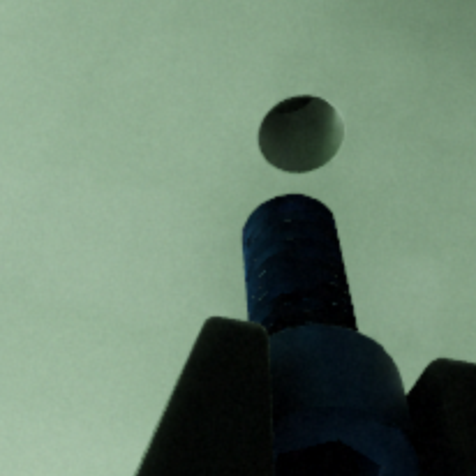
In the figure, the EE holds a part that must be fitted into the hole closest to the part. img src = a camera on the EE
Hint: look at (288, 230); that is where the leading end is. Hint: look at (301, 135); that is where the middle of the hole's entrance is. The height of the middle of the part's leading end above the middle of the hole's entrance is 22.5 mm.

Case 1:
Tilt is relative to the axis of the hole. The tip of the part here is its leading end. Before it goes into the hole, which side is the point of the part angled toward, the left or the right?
It's angled toward the right.
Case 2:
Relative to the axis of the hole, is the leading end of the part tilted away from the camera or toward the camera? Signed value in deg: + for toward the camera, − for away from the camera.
0.1
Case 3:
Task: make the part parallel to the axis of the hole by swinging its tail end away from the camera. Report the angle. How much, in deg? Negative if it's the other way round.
-0.1
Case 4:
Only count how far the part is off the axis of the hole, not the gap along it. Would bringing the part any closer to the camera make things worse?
Yes
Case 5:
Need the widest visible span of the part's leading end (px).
95 px
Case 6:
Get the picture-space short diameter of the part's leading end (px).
80 px
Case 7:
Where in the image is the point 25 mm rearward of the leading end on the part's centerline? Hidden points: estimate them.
(316, 446)
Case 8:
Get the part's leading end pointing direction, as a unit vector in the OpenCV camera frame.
[-0.15, -0.37, 0.92]
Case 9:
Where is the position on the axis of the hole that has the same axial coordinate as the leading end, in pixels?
(339, 255)
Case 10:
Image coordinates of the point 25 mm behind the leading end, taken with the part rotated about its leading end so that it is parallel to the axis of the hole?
(341, 438)
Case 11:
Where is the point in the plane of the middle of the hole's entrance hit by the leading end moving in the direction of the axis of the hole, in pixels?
(259, 112)
